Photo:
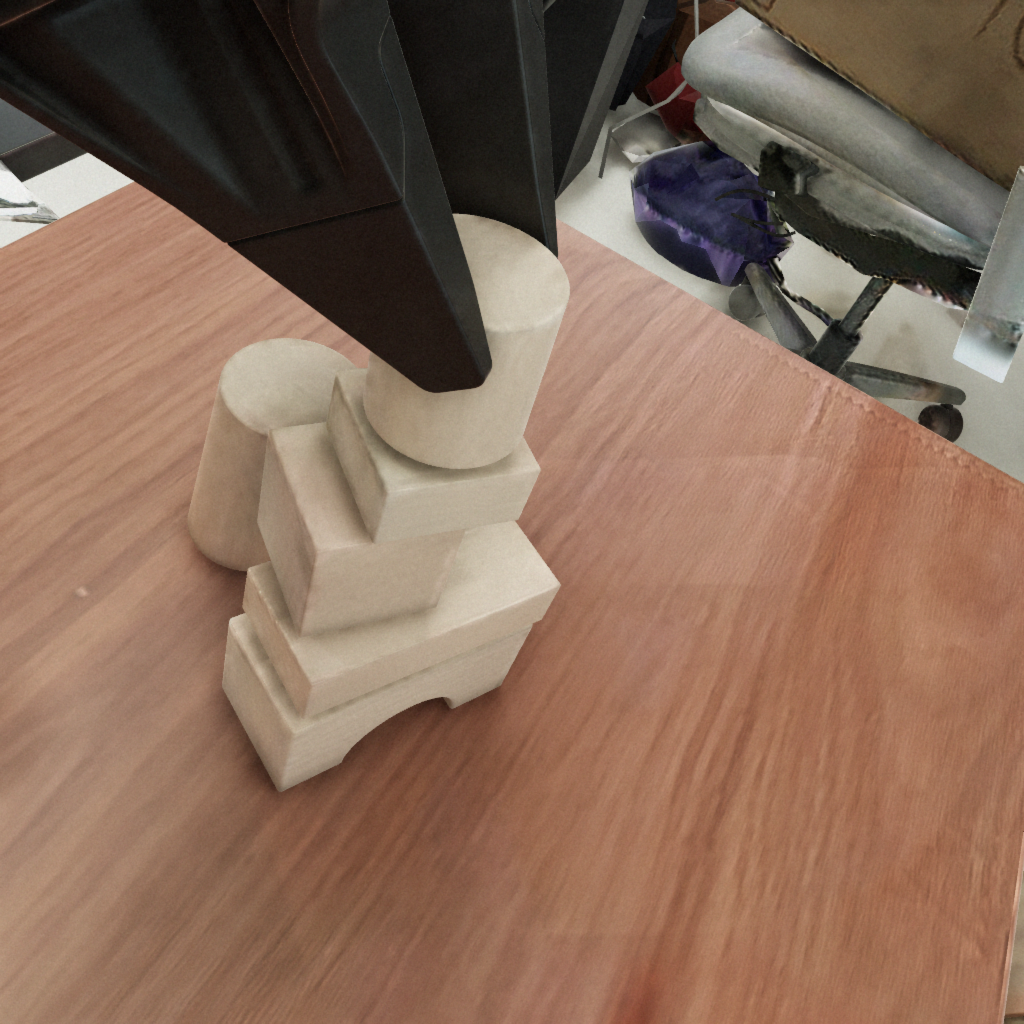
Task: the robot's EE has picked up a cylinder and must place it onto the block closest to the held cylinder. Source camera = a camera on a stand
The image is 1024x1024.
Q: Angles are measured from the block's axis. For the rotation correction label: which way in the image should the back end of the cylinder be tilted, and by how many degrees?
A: Right, 3°
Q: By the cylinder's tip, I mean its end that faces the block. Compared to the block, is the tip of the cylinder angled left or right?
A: Right.
